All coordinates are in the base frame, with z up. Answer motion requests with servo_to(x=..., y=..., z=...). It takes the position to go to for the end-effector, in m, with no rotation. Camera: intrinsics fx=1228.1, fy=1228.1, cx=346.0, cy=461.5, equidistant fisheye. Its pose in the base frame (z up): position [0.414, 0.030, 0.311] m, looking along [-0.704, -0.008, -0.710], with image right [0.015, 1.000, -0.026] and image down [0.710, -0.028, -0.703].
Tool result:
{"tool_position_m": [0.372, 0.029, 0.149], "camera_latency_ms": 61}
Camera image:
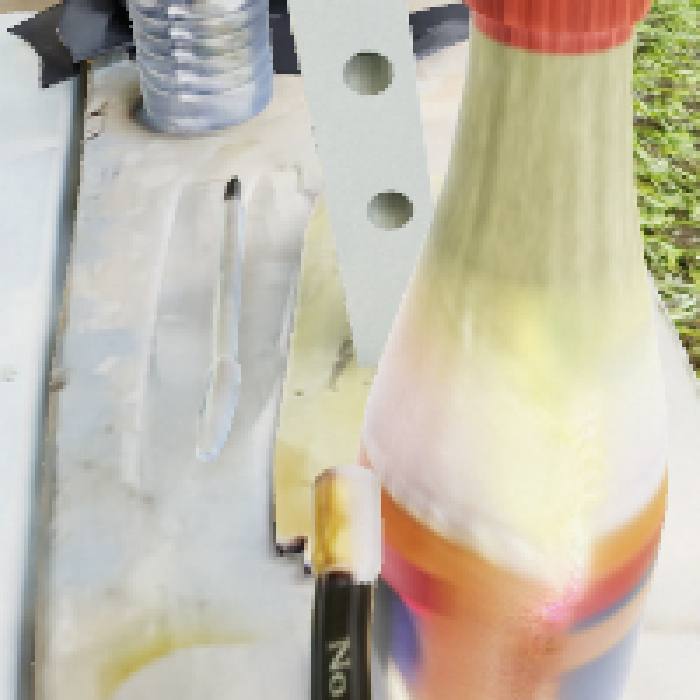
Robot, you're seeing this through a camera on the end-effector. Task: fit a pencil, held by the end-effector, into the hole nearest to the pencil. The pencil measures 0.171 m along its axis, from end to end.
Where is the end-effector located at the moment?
[0.372, 0.029, 0.149]
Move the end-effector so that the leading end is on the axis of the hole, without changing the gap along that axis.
servo_to(x=0.372, y=0.037, z=0.149)
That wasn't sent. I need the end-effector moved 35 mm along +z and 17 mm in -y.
servo_to(x=0.372, y=0.012, z=0.184)
